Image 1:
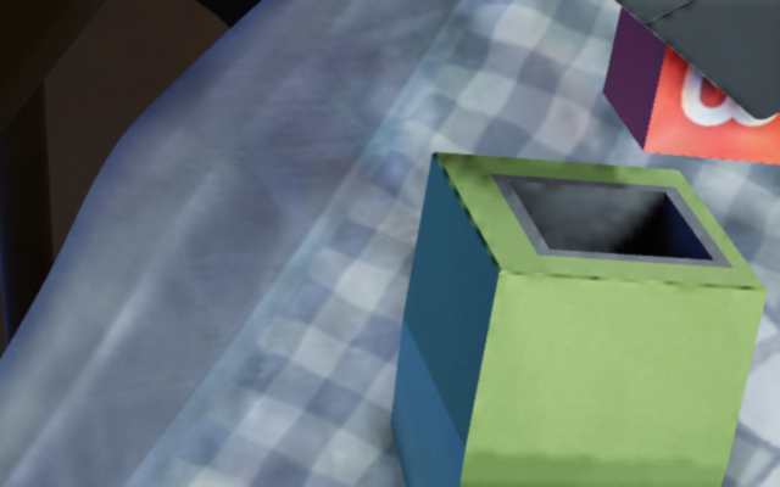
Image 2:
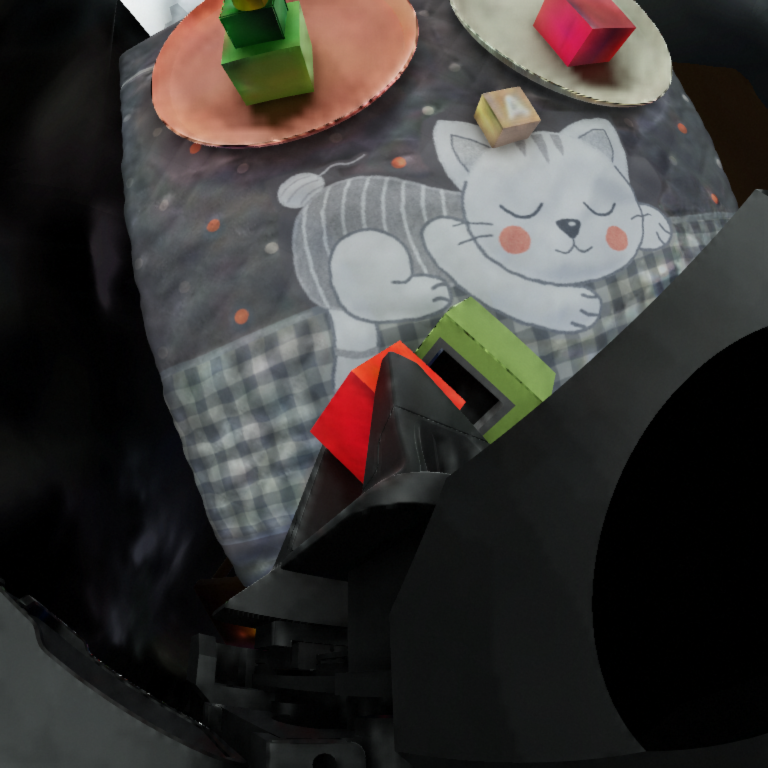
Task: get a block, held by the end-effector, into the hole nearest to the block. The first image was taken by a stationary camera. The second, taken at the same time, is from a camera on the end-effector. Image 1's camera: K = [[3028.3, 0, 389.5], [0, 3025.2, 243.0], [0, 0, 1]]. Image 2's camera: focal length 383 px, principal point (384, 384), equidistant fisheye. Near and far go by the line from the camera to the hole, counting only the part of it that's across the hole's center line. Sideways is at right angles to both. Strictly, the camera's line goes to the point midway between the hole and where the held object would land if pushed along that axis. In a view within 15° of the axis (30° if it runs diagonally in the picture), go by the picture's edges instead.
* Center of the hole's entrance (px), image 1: (609, 219)
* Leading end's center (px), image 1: (696, 129)
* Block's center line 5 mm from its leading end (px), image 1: (702, 104)
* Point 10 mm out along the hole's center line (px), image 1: (618, 172)
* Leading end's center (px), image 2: (408, 398)
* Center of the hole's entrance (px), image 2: (448, 402)
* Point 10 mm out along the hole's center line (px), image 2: (439, 413)
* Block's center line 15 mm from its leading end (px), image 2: (388, 416)
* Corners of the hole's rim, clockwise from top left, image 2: (441, 347), (504, 405), (453, 452), (397, 400)
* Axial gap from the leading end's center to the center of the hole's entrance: 21.4 mm
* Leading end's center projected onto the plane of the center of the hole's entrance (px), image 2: (430, 376)
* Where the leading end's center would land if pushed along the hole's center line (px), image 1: (674, 231)
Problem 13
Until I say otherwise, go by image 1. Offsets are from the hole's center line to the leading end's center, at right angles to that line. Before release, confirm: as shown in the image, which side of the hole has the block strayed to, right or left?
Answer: Right
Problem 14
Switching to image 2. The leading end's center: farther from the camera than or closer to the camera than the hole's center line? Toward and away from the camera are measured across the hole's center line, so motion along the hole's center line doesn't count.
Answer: Closer
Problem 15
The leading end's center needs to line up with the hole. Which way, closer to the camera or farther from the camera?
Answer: Farther
